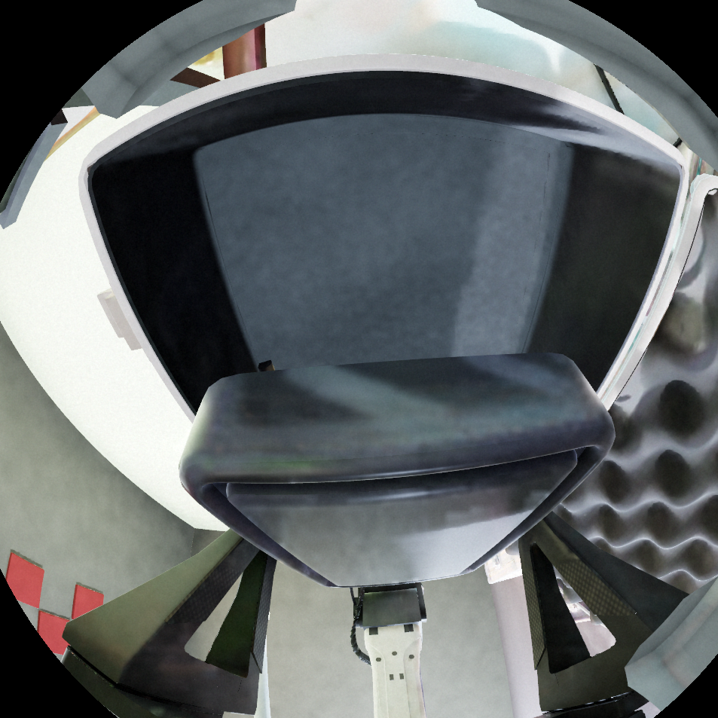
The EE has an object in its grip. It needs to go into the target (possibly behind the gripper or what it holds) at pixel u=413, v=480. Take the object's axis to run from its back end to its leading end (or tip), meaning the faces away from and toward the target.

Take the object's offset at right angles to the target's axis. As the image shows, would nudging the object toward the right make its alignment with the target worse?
No

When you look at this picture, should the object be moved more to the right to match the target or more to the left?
right

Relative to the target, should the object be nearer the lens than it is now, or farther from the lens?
Farther

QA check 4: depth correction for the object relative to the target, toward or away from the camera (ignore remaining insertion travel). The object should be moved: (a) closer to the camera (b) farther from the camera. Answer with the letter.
b

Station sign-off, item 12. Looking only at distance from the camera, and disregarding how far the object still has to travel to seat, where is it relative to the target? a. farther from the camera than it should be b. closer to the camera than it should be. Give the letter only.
b
